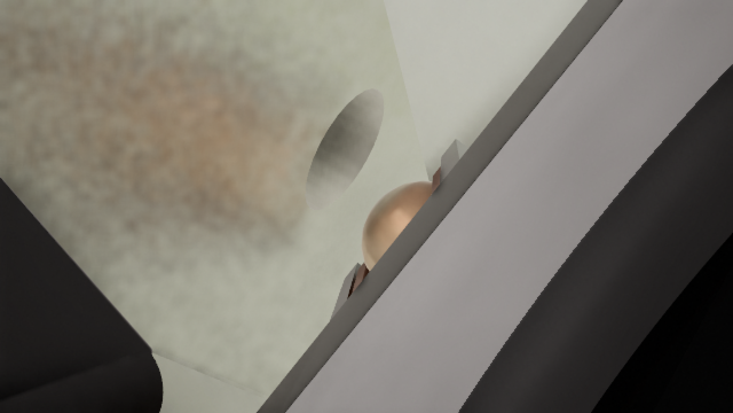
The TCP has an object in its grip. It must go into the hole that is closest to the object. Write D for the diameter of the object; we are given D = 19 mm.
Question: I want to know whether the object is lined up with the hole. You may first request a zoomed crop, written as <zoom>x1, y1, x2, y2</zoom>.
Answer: <zoom>260, 20, 580, 340</zoom>
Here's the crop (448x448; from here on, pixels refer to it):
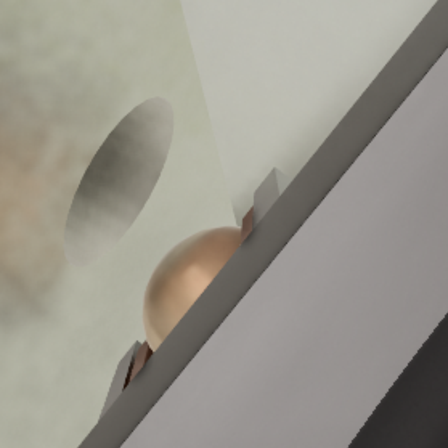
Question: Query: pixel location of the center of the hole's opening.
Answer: (120, 183)
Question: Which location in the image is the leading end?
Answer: (169, 255)
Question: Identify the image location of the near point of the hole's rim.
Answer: (89, 163)
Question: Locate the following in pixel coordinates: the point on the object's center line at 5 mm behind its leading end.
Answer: (200, 285)
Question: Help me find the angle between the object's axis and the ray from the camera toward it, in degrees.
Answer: 72.6 degrees
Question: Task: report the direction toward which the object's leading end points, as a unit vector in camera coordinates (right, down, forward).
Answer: [-0.68, -0.66, 0.31]
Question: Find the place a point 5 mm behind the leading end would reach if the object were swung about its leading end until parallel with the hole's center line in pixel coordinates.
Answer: (206, 277)
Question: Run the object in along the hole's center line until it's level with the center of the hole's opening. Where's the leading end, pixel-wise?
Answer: (118, 226)
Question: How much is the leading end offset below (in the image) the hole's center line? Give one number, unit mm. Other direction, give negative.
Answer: 4
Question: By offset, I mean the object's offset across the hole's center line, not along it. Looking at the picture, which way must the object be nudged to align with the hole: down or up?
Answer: Up
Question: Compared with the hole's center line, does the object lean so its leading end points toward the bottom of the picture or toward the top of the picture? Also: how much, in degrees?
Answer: Up, 13.1 degrees
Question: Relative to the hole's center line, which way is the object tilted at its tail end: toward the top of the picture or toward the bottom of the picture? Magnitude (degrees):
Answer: Down, 13.1 degrees
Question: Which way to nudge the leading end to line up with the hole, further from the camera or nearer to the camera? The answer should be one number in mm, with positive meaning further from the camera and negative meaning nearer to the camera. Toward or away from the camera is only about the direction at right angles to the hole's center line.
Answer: -6
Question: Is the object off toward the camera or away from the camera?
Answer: away from the camera
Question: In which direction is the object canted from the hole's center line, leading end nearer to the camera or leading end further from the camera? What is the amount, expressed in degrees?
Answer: Further, 1.1 degrees
